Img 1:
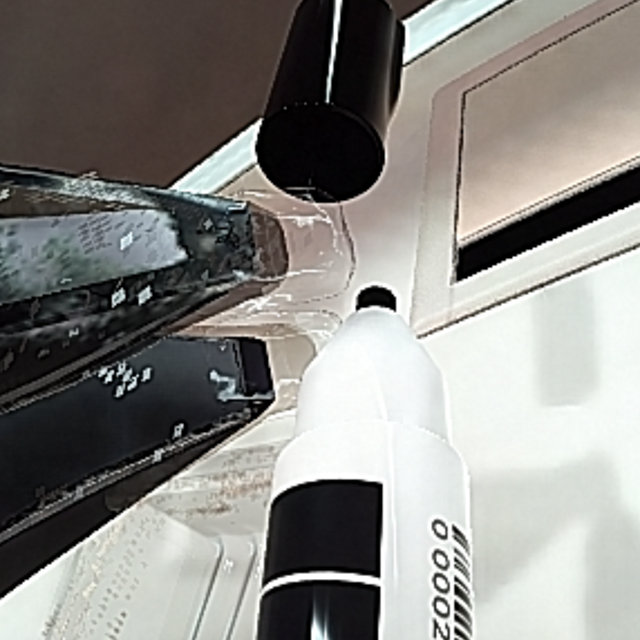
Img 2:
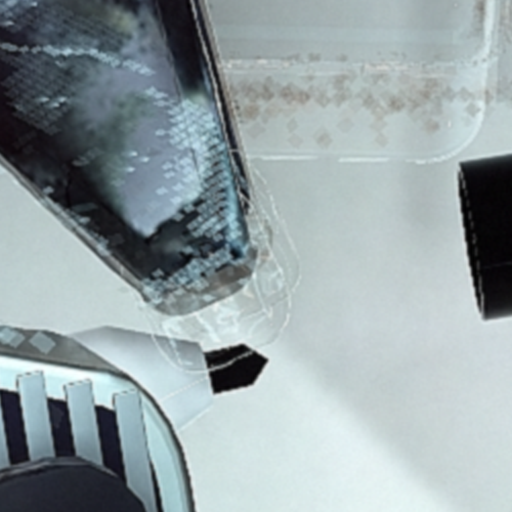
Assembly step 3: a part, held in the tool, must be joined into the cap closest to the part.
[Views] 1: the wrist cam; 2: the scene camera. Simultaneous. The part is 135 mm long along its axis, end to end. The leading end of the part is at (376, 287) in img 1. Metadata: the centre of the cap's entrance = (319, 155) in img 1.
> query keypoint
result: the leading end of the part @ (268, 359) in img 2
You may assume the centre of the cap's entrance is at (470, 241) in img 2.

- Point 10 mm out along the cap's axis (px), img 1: (308, 212)
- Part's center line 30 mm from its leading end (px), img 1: (368, 553)
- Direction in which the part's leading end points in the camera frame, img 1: [0.05, -0.80, 0.60]
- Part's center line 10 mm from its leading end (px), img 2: (163, 384)
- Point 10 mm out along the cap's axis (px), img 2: (363, 258)
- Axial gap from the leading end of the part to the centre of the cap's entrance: 20.0 mm
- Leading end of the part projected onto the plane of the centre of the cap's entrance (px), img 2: (482, 325)
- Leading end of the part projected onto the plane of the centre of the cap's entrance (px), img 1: (389, 162)
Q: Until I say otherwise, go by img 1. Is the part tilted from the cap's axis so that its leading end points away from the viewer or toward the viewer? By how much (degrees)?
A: Away, 5°
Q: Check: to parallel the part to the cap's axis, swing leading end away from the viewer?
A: No
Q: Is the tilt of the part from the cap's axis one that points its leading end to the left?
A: Yes
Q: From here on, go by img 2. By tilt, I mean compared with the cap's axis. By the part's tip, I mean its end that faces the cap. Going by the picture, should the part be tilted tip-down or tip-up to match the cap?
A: tip-down
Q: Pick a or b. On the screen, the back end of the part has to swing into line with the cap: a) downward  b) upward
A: b
